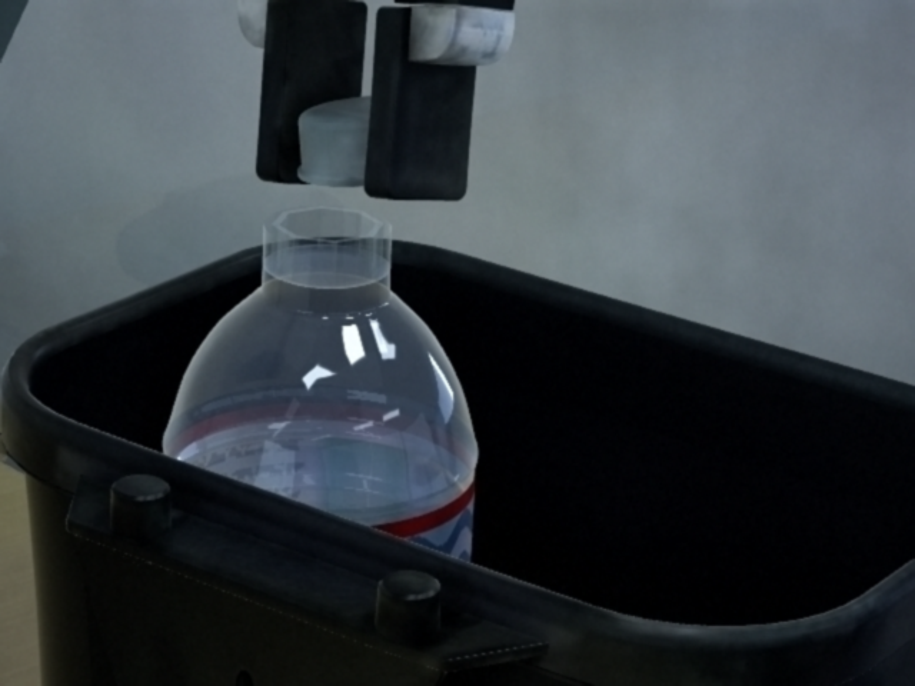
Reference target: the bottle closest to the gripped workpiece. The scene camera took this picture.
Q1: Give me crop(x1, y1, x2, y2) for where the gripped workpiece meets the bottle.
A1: crop(200, 0, 550, 350)
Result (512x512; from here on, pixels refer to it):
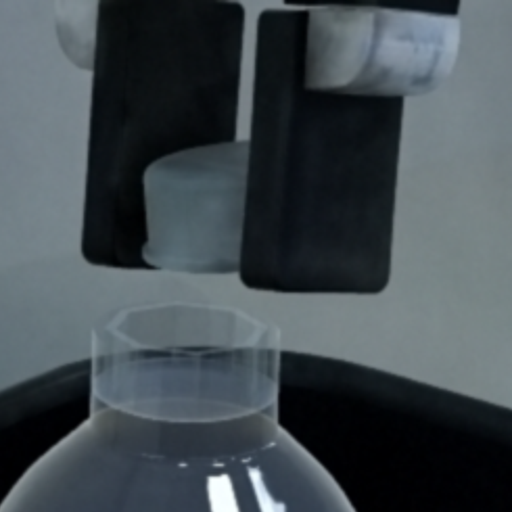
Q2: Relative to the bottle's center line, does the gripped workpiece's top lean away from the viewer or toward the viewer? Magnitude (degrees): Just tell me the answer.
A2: 5° away
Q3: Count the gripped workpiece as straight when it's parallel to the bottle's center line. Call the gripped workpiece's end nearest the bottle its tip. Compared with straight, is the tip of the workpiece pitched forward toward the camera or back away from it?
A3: The tip is pitched forward toward the camera.
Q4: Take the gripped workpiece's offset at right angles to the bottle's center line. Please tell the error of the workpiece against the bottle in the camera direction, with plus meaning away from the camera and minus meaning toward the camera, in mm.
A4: +6 mm
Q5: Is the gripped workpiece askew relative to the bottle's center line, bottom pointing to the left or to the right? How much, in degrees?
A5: 8° right
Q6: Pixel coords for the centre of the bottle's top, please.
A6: (186, 327)
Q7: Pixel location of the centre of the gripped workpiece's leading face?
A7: (250, 247)
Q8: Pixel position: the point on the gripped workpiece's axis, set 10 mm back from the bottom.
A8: (243, 175)
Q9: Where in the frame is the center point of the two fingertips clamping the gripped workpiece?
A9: (232, 280)
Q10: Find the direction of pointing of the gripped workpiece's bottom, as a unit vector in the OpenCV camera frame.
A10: [0.09, 0.96, 0.28]
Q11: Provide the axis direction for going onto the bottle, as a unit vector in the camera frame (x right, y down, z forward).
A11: [-0.05, 0.93, 0.36]
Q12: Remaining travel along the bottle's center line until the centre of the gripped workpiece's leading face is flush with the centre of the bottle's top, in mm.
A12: 10 mm
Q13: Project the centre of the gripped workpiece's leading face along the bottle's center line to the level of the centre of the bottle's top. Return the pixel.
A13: (248, 315)
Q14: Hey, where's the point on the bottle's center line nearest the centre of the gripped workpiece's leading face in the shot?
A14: (189, 259)
